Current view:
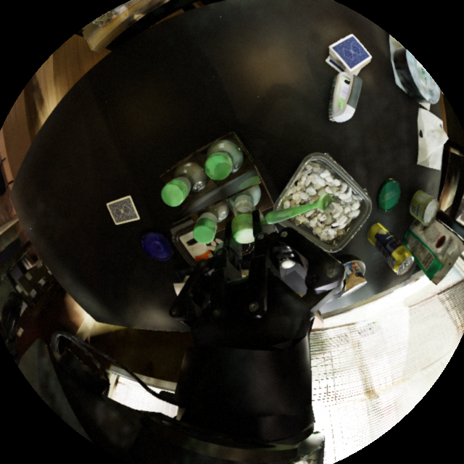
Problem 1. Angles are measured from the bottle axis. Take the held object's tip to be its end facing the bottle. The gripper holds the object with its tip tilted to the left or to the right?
The tip is tilted to the left.
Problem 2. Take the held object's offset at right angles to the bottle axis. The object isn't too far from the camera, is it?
Yes, it is.
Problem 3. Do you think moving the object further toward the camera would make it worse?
No
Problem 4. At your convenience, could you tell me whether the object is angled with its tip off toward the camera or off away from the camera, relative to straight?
Toward
